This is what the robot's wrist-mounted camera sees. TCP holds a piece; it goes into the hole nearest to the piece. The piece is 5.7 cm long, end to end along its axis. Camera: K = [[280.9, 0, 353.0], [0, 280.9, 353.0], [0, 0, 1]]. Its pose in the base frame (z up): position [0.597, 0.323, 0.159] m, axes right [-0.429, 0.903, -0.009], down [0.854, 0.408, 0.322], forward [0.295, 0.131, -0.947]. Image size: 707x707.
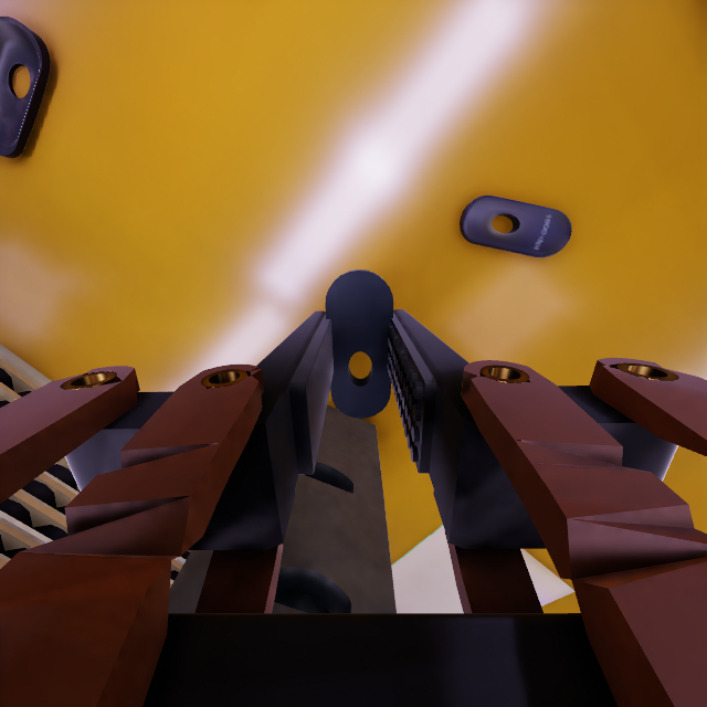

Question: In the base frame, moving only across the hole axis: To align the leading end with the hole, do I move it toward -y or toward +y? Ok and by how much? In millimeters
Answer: 0.3 mm -y
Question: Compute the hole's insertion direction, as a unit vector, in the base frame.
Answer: [1.00, 0.00, 0.00]
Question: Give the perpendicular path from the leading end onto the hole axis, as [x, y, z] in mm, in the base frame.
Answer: [0.0, -0.3, -2.2]
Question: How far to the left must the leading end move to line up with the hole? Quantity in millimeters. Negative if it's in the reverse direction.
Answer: 0.8
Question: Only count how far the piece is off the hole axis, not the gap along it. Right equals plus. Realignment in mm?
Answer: -0.8 mm
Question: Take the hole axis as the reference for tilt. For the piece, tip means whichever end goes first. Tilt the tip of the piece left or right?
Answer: Left
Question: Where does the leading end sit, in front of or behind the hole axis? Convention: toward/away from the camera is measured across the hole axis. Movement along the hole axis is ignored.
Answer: in front
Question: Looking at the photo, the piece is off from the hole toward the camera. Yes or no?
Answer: Yes
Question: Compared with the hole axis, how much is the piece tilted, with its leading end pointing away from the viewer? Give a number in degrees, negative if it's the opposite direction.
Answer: 10
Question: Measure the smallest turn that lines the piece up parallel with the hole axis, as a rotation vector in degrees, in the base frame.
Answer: [0, -3, -27]
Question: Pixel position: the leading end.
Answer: [361, 414]
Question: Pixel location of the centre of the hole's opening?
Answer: [326, 473]
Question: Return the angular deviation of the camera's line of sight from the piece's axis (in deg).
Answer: 56
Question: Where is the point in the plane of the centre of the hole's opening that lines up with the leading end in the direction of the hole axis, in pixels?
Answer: [326, 477]
